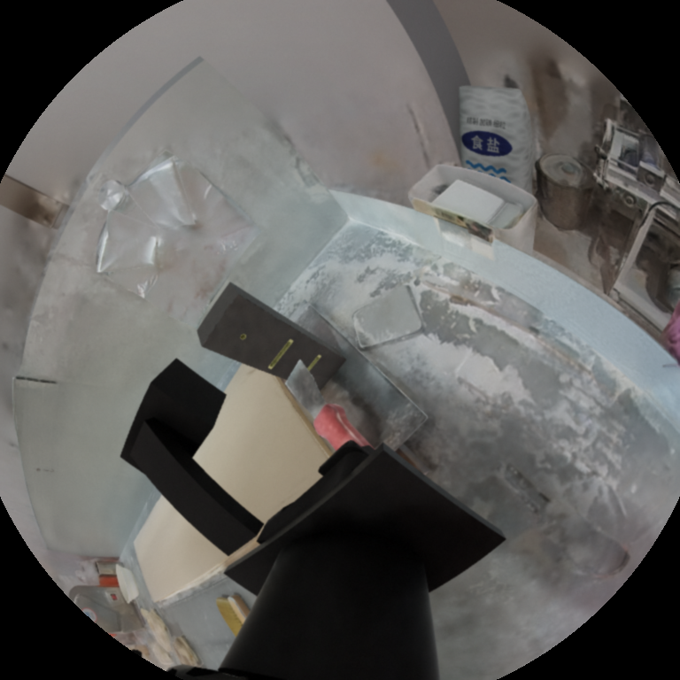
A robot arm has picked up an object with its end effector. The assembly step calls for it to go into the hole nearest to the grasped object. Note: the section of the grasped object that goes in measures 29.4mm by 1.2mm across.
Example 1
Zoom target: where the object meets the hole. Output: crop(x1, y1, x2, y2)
crop(230, 300, 390, 460)
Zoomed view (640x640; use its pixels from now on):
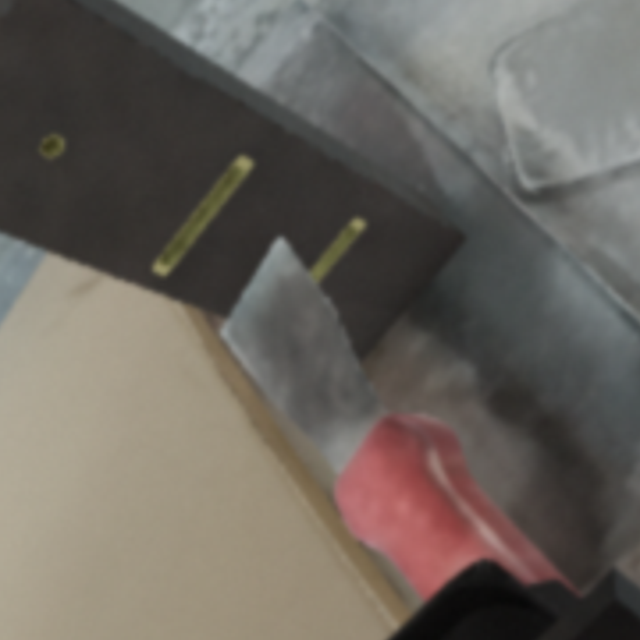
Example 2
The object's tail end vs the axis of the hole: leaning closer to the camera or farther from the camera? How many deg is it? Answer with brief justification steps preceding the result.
If it were straight, the object would be seen about 50° from end-on
It's seen about 48° from end-on
Its tail end leans 50 - 48 = 2° closer to the camera, so its leading end points farther from the camera
=> Closer, 2°
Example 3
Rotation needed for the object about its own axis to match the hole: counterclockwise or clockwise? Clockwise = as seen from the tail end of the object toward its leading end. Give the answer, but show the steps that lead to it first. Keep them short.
Across its leading end, its midline runs from (221, 331) to (279, 235)
Matched to the hole, that would run from (213, 329) to (287, 238)
So it's rolled about 11° counterclockwise
=> Clockwise
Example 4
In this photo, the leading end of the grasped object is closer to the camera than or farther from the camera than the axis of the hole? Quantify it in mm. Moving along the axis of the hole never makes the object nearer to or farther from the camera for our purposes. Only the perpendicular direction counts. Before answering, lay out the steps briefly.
Leading end at (249, 284), hole at (201, 217)
Gap along the axis ≈ 30.2 mm
Pushed straight in, it lands at (195, 211)
Its miss has a component of 8.3 px closer to the camera
Scale that way ≈ 2.78 px/mm
Offset = 8.3 / 2.78 = 3.0 mm
=> Closer, 3.0 mm
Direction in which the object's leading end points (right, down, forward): [-0.56, -0.52, 0.65]
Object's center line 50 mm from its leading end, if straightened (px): (363, 433)
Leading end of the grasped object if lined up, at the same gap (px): (256, 290)
